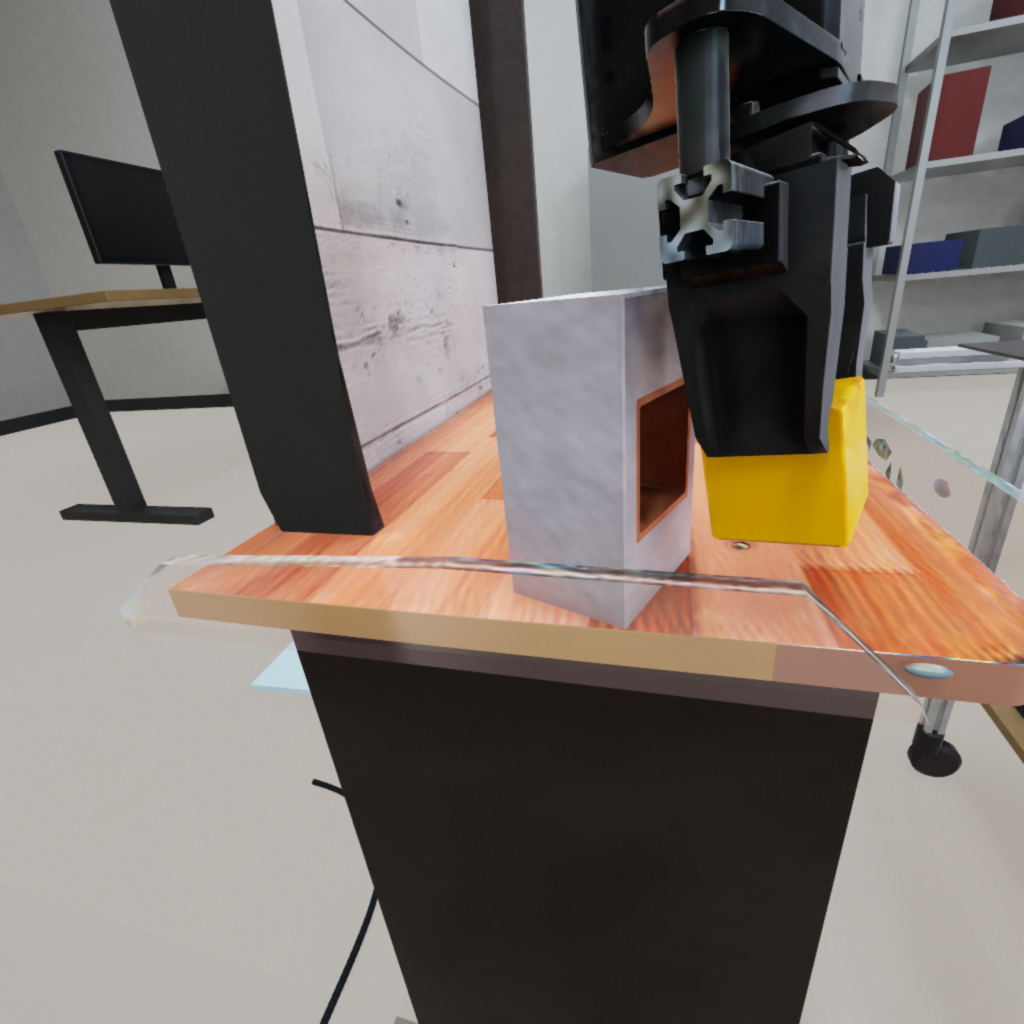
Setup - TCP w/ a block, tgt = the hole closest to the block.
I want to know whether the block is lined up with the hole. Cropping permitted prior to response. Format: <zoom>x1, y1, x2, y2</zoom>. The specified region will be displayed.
<zoom>560, 320, 920, 680</zoom>
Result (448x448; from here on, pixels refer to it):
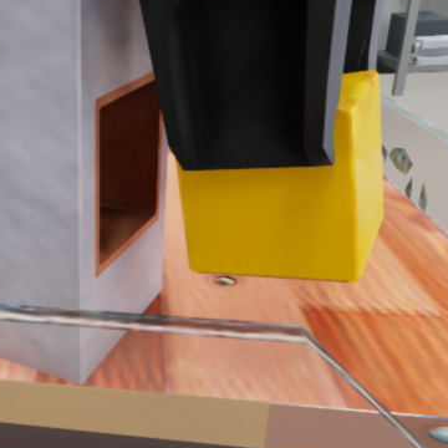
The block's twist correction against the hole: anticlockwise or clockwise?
The twist correction is clockwise.
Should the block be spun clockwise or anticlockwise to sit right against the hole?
clockwise
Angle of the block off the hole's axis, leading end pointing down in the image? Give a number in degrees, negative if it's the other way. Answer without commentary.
9
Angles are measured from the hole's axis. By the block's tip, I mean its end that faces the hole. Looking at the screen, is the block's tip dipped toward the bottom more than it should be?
Yes
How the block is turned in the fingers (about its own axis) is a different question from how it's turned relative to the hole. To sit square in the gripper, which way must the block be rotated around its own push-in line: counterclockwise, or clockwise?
It must be rotated clockwise, by 2 degrees.
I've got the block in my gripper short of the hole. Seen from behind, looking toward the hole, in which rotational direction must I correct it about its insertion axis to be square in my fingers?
Clockwise
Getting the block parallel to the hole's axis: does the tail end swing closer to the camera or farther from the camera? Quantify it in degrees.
farther, 4°
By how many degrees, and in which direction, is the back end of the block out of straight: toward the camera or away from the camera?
4°, toward the camera
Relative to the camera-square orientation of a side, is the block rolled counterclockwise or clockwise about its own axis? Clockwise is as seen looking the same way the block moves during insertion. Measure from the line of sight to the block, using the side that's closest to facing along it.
counterclockwise
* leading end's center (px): [204, 176]
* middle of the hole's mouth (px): [131, 167]
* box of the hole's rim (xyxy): [99, 75, 161, 267]
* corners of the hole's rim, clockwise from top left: [99, 107], [161, 75], [156, 213], [99, 267]
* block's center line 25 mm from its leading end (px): [349, 170]
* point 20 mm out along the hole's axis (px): [229, 178]
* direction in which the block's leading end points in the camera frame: [-0.76, -0.02, 0.65]
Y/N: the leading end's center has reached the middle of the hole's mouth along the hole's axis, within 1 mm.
no
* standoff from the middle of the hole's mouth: 15.3 mm
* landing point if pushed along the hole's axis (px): [130, 168]
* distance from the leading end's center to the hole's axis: 0.4 mm
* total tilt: 10°
